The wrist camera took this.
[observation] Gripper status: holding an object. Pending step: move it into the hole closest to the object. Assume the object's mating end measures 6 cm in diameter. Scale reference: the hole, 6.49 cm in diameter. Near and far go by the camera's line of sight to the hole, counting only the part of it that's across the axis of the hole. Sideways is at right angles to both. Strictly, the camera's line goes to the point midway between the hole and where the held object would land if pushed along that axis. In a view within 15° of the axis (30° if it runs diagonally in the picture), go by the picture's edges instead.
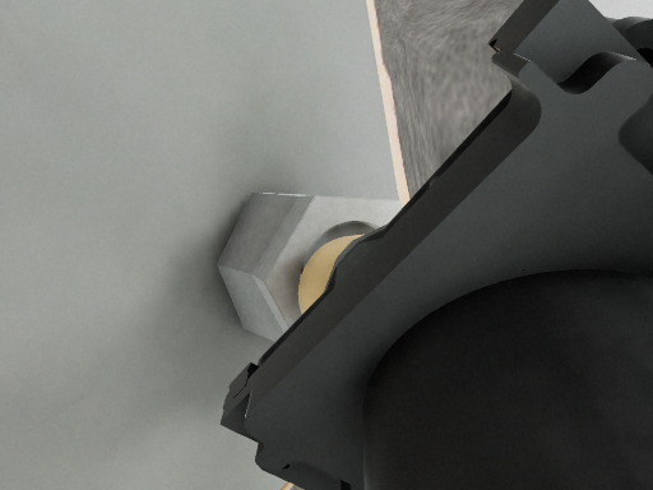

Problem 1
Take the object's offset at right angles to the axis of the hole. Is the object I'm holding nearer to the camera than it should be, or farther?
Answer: It's nearer than it should be.
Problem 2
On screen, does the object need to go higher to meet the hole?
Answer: Yes
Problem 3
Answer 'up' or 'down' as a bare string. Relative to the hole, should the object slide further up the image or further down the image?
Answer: up
